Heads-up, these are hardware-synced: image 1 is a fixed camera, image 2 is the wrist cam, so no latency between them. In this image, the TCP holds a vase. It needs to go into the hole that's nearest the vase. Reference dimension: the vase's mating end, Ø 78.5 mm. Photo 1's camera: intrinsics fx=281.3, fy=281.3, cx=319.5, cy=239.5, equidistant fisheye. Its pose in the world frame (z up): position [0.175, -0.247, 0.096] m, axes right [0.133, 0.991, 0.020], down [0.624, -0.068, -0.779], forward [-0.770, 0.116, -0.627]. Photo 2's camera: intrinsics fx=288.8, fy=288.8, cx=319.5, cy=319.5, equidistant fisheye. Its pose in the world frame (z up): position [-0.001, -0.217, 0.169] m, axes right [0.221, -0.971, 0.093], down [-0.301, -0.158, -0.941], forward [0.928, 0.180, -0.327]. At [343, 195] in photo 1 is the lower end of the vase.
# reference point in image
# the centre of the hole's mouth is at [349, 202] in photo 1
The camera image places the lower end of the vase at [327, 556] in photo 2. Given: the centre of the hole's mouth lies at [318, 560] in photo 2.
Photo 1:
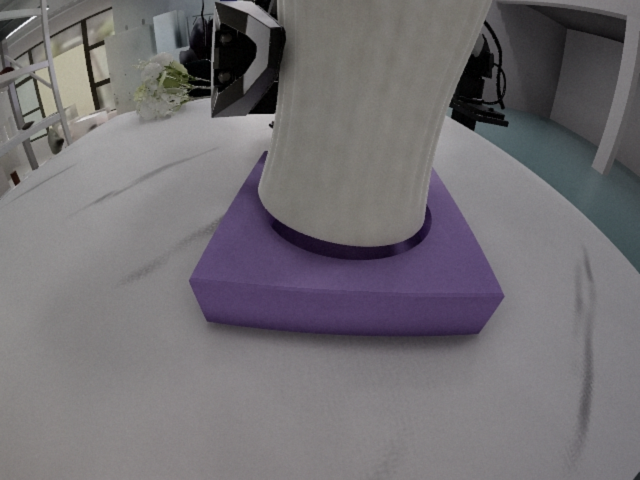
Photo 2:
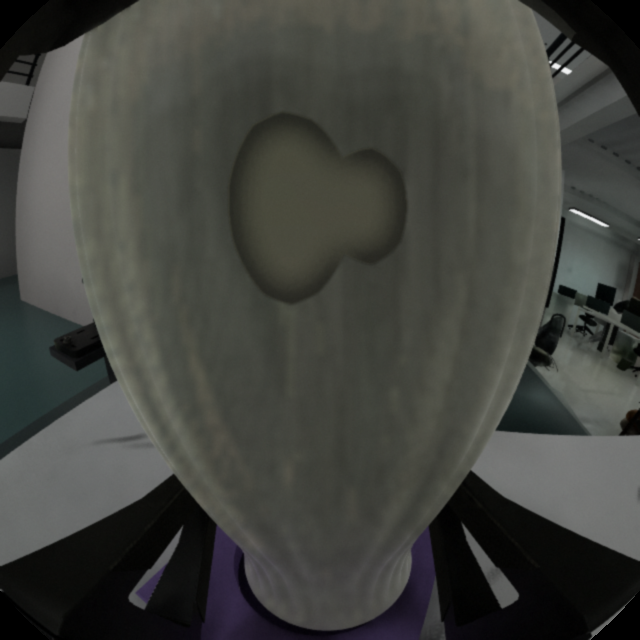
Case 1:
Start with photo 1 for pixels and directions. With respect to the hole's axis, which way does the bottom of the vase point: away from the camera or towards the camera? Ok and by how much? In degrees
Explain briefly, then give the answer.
If it were straight, the vase would be seen about 60° from end-on
It's seen about 64° from end-on
Its top leans 64 - 60 = 4° away from the camera, so its bottom points towards the camera
Answer: Towards, 4 degrees
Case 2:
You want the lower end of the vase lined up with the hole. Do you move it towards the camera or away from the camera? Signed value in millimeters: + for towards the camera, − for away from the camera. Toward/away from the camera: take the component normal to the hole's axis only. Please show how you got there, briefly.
Photo 1: bottom at [343, 195], hole at [349, 202]
Photo 2: bottom at [327, 556], hole at [318, 560]
Let g be the gap along the axis, d the offset away from photo 1's camera, and s the offset to the right in photo 1
s ≈ -3.3 mm
In photo 1 it looks 3.1 mm out along the axis: 0.86 g + 0.51 d + 0.01 s = 3.1
In photo 2 it looks 3.0 mm out along the axis: 0.4 g - 0.88 d + 0.25 s = 3.0
Solving: g = 4.9 mm, d = -2.1 mm
Answer: -2.1
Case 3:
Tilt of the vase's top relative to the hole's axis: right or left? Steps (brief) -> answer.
Bottom at [343, 195]
50 mm back along its center line: [364, 89]
If it were straight, that would be at [350, 87]
The difference has a component of 14.1 px right
At about 2.52 px/mm, that's 14.1 / 2.52 = 5.6 mm
Its top leans asin(5.6 / 50) = 6° that way, so its bottom points left
Answer: Right
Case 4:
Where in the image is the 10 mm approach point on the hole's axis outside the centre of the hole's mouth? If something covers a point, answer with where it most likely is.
[351, 184]
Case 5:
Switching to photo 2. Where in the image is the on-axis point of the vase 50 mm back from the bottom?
[326, 502]
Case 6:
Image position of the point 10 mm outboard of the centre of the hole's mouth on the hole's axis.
[320, 553]
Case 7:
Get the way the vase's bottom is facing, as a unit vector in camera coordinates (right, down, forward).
[0.03, 0.95, 0.32]
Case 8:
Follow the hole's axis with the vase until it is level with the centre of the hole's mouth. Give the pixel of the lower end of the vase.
[326, 560]
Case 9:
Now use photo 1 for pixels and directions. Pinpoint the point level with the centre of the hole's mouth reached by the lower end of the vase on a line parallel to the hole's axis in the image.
[342, 204]
